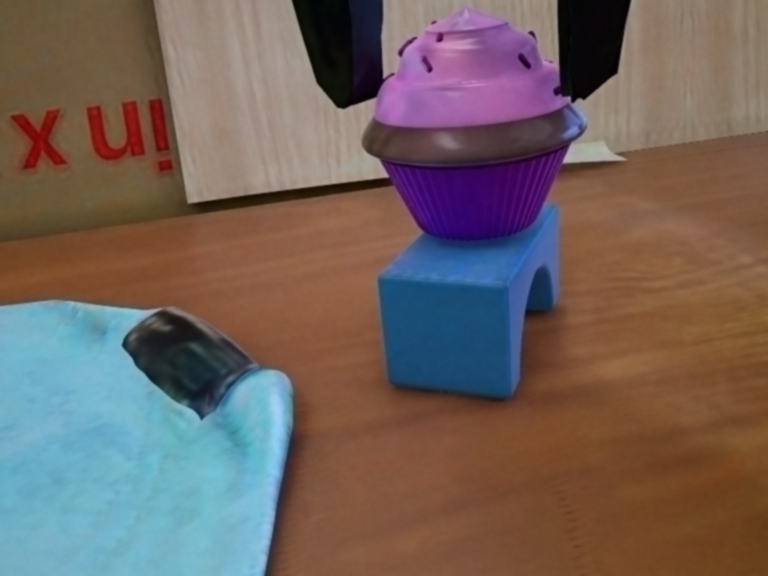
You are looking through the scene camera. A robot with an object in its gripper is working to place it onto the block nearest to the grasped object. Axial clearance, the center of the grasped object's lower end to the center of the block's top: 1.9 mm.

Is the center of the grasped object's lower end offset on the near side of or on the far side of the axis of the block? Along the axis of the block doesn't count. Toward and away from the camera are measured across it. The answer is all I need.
Far side
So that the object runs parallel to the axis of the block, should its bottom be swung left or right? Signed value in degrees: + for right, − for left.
-0.6
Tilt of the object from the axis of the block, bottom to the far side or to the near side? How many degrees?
0.7° to the far side
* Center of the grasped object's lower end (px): (477, 223)
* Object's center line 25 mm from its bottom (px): (471, 125)
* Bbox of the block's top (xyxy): [374, 198, 559, 284]
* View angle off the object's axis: 71.0°
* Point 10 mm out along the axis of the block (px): (474, 196)
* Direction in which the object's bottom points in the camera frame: [0.10, 0.91, 0.39]
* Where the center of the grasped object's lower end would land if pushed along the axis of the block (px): (477, 230)
